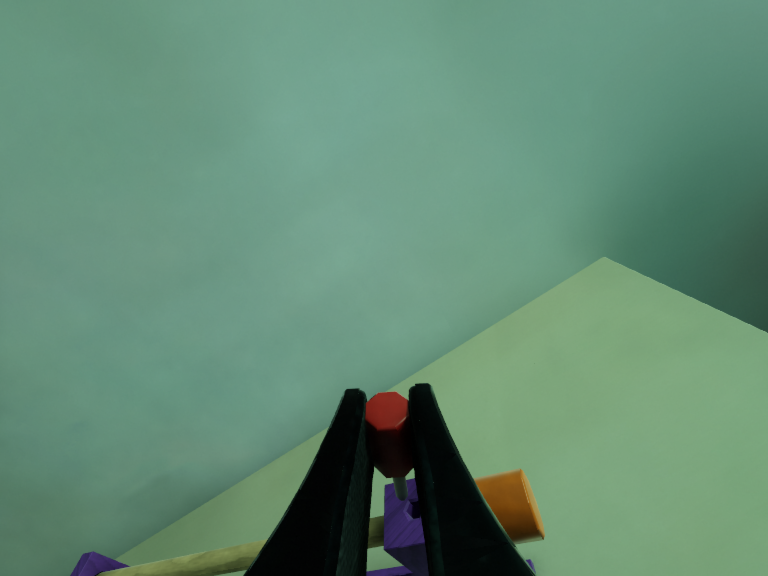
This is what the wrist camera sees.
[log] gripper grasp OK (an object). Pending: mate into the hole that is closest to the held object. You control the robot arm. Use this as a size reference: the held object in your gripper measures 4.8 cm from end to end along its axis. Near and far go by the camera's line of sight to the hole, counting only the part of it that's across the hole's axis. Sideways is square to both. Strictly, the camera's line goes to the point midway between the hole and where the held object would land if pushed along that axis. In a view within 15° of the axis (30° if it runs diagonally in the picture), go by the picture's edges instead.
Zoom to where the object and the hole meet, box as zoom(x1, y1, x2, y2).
zoom(340, 430, 460, 550)
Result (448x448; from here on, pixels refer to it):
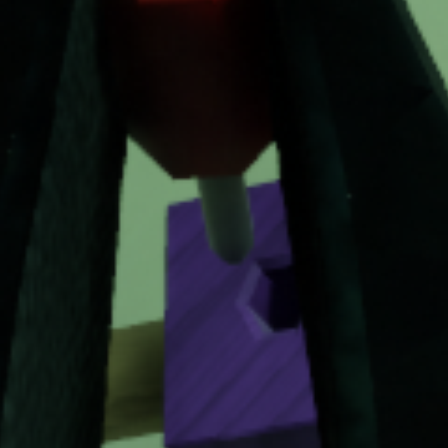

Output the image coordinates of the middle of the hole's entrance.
(274, 295)

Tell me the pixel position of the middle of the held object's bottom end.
(234, 254)

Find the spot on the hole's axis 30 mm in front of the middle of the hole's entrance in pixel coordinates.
(130, 150)

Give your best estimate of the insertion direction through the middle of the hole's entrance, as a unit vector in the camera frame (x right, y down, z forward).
[0.45, 0.73, 0.52]

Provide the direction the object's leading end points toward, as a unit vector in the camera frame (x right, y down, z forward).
[0.12, 0.83, 0.55]

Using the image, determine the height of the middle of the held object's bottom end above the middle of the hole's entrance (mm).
9.5

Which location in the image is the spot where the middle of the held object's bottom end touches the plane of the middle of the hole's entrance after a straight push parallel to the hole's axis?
(276, 296)
